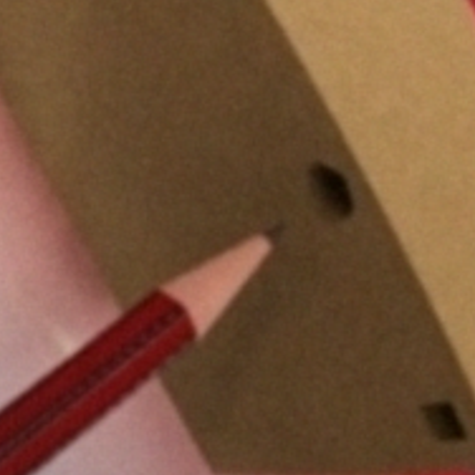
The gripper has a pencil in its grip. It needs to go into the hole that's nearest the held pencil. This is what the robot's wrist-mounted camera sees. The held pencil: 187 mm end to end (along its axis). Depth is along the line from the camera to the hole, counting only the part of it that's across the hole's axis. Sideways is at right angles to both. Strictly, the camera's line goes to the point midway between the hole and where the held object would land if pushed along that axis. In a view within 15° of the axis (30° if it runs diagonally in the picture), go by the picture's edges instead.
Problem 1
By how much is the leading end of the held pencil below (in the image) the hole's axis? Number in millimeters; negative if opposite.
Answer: 0.2

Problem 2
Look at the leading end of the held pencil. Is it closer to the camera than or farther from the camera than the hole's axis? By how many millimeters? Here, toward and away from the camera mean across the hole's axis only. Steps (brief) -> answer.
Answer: Leading end at [285, 223], hole at [326, 193]
Gap along the axis ≈ 5.7 mm
Pushed straight in, it lands at [317, 202]
Its miss has a component of 12.7 px farther from the camera
Scale that way ≈ 5.65 px/mm
Offset = 12.7 / 5.65 = 2.2 mm
Answer: Farther, 2.2 mm

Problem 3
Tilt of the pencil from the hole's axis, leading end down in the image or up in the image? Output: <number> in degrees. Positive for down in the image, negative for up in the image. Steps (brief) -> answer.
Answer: Leading end at [285, 223]
30 mm back along its center line: [94, 381]
If it were straight, that would be at [79, 358]
The difference has a component of 27.5 px down in the image
At about 10.32 px/mm, that's 27.5 / 10.32 = 2.7 mm
Its rear end leans asin(2.7 / 30) = 5° that way, so its leading end points up in the image
Answer: -5

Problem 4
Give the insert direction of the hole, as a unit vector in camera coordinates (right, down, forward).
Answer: [0.78, -0.42, 0.46]

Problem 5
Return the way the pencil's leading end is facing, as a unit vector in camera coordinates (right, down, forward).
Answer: [0.73, -0.50, 0.46]

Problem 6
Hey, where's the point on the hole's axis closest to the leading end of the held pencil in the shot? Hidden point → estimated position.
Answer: [295, 215]
